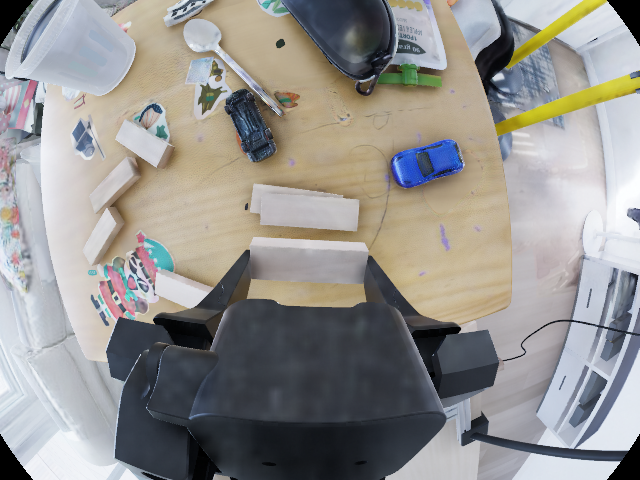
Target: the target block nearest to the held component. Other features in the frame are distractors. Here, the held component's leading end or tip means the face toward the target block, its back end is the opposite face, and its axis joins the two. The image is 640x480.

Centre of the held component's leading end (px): (308, 256)
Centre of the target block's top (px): (309, 211)
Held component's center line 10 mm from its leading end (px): (308, 263)
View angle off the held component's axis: 27°
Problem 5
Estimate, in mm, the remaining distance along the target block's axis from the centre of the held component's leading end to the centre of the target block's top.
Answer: Unclear from nearly end-on: probably 10 to 30 mm. A look from the side would help.
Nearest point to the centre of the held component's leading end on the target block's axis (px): (307, 212)
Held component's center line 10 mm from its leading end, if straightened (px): (307, 259)
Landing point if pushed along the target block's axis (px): (310, 250)
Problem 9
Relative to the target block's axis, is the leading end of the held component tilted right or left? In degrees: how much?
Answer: Left, 4°
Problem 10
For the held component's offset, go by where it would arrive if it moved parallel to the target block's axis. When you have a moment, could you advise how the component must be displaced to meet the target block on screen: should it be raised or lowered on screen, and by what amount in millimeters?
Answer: Raised, 29.6 mm
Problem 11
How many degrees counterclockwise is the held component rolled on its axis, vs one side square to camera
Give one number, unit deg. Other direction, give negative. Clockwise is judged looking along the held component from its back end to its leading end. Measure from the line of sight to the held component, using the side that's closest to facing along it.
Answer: -5
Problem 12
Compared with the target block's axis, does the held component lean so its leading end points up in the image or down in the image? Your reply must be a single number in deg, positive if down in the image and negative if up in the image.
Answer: -15
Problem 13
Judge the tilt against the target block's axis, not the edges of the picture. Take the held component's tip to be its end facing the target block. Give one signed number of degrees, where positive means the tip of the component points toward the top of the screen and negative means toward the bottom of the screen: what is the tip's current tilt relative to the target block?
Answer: 15
